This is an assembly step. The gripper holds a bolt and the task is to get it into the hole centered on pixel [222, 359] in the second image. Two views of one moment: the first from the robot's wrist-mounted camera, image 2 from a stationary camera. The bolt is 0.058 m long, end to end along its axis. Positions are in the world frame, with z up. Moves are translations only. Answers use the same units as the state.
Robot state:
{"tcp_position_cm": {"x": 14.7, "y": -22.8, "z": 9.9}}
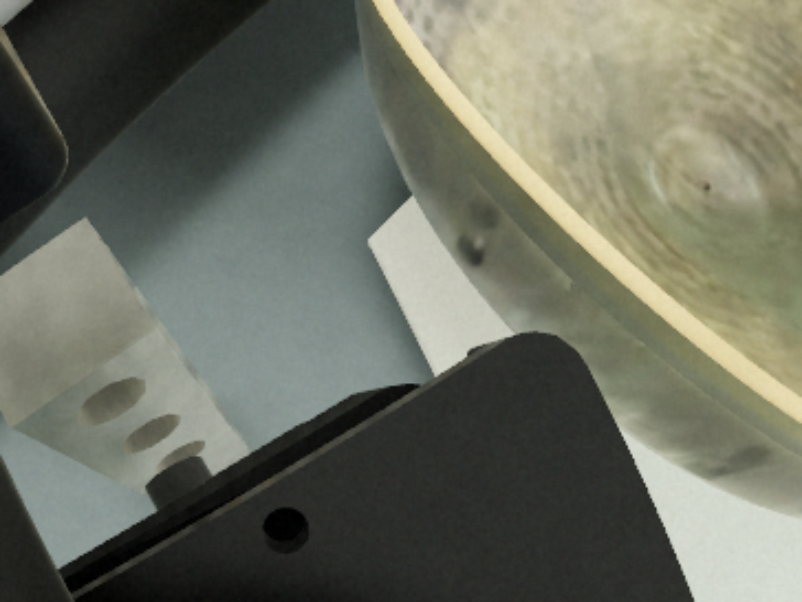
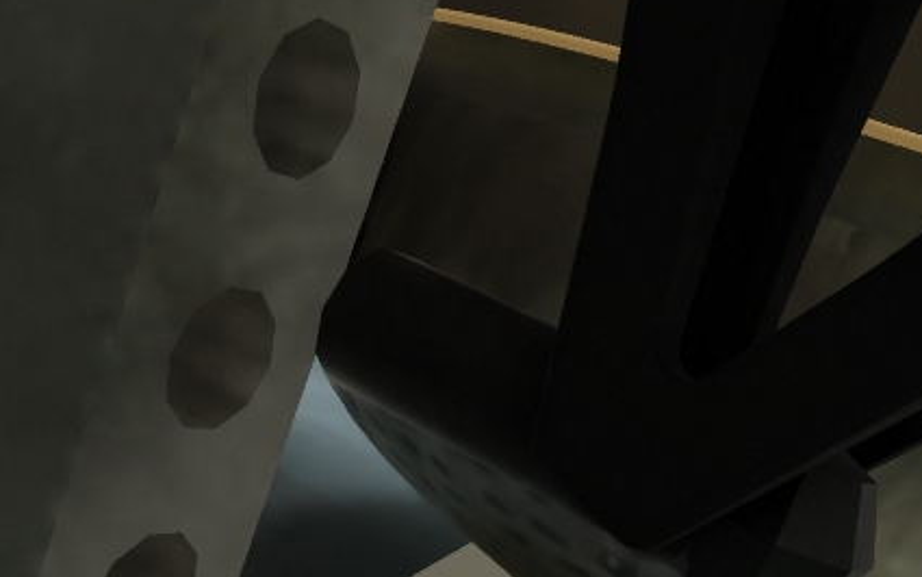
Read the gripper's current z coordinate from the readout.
9.9 cm
